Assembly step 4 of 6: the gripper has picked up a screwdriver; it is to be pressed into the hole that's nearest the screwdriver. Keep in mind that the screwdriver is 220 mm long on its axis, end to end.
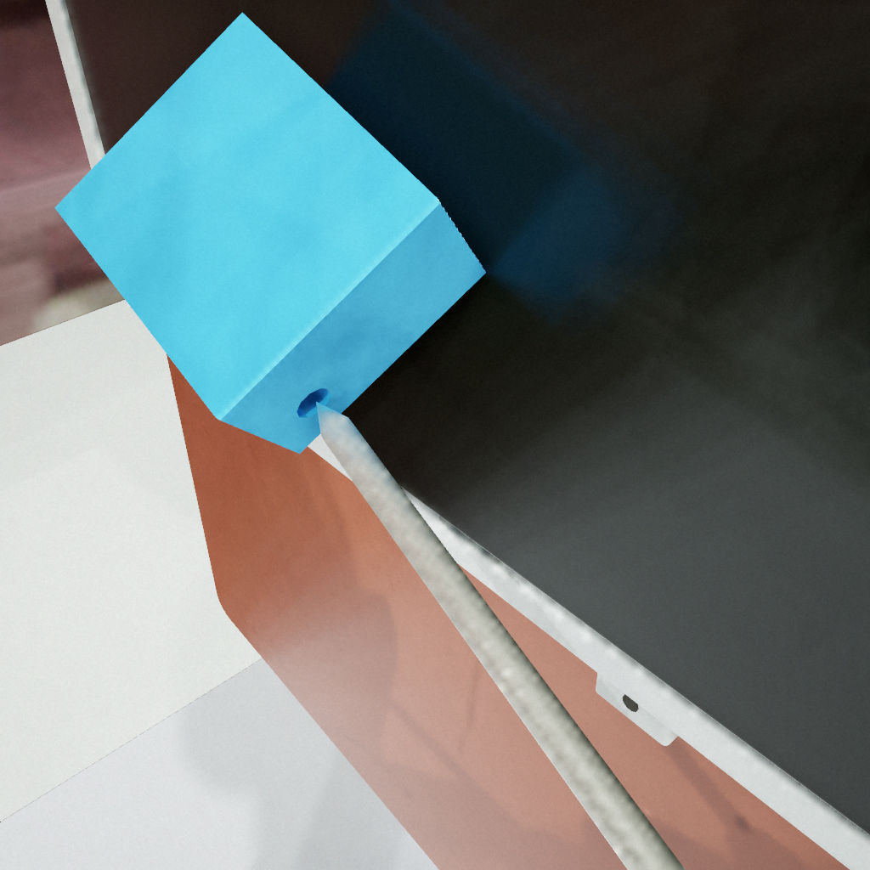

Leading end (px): [315, 401]
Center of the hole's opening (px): [314, 403]
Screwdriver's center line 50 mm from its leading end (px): [523, 687]
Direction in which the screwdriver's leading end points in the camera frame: [-0.54, -0.67, 0.50]
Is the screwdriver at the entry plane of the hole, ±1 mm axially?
Yes
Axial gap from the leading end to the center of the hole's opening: 0.0 mm
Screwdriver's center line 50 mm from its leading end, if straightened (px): [549, 679]
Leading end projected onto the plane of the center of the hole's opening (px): [315, 401]
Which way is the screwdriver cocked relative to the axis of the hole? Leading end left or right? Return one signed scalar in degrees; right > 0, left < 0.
+3
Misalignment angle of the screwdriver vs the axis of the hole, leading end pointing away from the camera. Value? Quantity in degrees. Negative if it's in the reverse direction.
+8
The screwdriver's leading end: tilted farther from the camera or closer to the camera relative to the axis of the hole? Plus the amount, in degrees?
Farther, 8°
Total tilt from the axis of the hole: 9°
